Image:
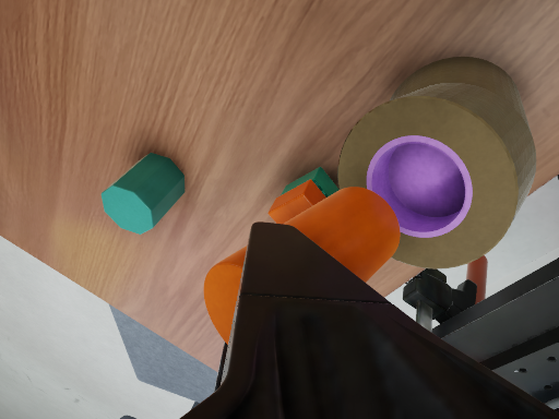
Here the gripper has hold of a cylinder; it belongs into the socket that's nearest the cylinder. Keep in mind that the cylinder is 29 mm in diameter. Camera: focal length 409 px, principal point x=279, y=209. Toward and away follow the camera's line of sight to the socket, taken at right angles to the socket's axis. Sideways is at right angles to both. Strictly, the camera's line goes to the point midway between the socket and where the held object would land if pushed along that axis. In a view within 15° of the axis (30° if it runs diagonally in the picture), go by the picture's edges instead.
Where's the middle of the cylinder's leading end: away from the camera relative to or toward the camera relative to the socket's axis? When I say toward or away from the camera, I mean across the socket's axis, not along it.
Away
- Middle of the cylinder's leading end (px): x=360, y=225
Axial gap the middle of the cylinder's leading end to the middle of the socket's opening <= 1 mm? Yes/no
No
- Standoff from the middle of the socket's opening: 0.019 m
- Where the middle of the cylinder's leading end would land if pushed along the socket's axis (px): x=384, y=207
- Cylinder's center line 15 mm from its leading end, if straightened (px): x=338, y=243
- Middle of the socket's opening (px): x=415, y=188
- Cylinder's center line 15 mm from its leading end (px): x=338, y=243
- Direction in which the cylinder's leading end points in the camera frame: [0.62, -0.34, 0.71]
